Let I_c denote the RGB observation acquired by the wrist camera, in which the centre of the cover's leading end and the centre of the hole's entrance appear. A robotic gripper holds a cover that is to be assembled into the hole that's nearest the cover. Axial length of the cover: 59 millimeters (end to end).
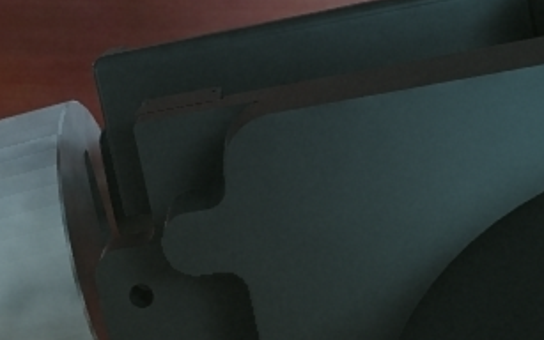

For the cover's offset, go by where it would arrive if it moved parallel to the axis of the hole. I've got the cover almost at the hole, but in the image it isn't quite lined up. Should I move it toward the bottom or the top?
bottom
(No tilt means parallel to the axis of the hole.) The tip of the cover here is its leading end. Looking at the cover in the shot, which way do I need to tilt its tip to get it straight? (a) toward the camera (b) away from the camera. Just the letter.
b
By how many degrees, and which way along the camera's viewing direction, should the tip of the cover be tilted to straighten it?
8.9° away from the camera
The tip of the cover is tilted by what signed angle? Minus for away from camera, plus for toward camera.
+8.9°
